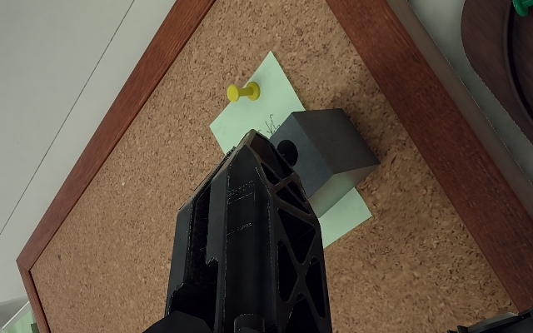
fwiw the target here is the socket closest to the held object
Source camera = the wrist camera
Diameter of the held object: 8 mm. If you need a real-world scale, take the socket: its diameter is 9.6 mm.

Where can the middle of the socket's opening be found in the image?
[286, 153]
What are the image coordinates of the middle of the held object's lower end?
[284, 154]
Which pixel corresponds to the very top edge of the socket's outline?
[284, 139]
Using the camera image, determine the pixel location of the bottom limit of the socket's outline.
[289, 168]
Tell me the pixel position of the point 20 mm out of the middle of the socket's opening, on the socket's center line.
[242, 161]
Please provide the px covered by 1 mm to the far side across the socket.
2.2
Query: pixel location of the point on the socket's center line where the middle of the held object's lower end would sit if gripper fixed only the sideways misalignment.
[285, 154]
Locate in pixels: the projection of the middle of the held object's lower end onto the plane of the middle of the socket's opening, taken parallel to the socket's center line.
[286, 154]
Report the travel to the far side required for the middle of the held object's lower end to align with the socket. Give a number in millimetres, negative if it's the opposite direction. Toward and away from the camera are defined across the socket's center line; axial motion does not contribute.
0
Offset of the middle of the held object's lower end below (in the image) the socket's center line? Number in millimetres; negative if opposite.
0
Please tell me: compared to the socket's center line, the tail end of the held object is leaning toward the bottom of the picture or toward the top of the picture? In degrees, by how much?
3 degrees down
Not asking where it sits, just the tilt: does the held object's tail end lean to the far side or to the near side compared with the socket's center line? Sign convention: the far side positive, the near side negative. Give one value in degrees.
-9
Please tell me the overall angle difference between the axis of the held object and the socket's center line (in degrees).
10
